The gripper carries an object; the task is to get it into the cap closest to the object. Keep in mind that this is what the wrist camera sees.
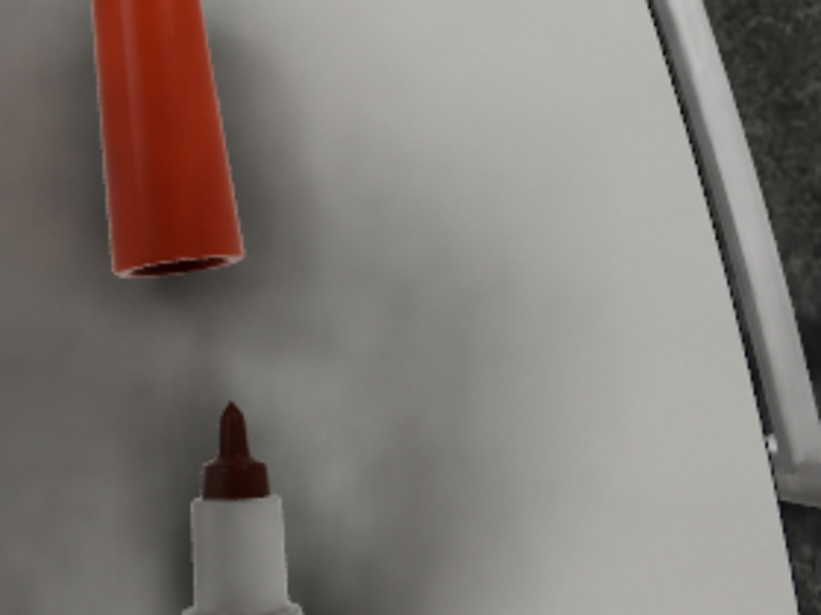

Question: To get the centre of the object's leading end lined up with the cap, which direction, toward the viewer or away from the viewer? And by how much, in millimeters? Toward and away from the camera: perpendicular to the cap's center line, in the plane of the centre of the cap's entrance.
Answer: Unclear from this view: probably between 2 mm toward and 12 mm away. A closer look or another angle would help.
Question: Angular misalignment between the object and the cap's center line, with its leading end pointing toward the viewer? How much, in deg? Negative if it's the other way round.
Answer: 0
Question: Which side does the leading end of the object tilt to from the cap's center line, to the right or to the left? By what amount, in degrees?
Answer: right, 5°
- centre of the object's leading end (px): (231, 399)
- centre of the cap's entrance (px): (179, 267)
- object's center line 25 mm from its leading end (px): (241, 601)
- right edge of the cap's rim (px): (227, 260)
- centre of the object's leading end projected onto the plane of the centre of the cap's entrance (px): (212, 262)
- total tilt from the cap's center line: 5°
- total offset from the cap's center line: 4 mm
